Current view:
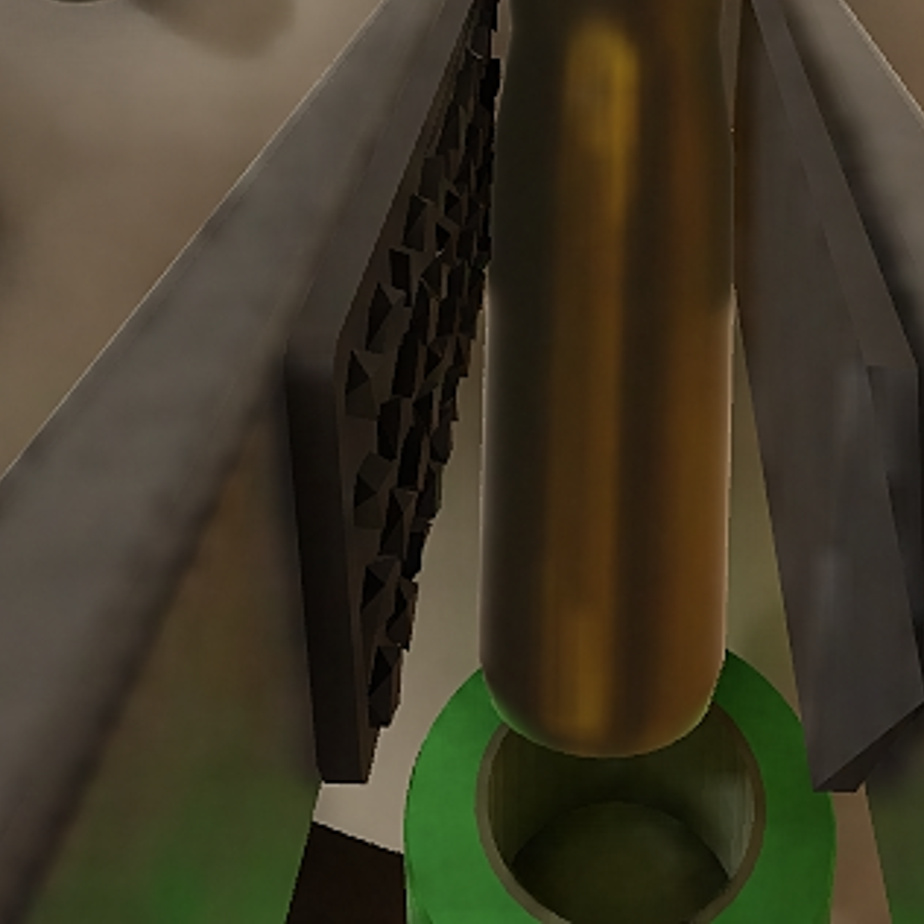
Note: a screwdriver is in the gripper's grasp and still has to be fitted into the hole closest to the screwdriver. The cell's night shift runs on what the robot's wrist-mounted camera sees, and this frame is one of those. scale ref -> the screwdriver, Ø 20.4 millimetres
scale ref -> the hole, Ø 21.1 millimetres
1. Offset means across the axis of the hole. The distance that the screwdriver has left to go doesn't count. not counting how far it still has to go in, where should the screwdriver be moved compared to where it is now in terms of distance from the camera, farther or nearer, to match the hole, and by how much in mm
nearer, 4 mm
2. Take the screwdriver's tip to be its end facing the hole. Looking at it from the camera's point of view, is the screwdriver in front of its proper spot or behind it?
behind
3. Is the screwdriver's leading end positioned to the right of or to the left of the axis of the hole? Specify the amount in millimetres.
2 mm left
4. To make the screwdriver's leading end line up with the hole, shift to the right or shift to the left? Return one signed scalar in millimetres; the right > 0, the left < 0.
2
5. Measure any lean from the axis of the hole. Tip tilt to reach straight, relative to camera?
16.3° away from the camera.
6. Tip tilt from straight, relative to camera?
16.3° toward the camera.
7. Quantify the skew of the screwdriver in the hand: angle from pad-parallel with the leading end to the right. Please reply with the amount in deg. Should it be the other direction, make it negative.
0.3
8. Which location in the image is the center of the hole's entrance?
(619, 789)
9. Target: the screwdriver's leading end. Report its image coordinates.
(599, 703)
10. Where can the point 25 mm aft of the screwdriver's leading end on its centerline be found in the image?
(606, 395)
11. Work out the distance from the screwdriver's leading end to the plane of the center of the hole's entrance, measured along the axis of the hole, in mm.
4
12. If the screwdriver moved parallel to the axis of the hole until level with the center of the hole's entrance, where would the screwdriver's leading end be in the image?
(598, 743)
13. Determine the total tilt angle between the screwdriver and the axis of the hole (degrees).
16.3
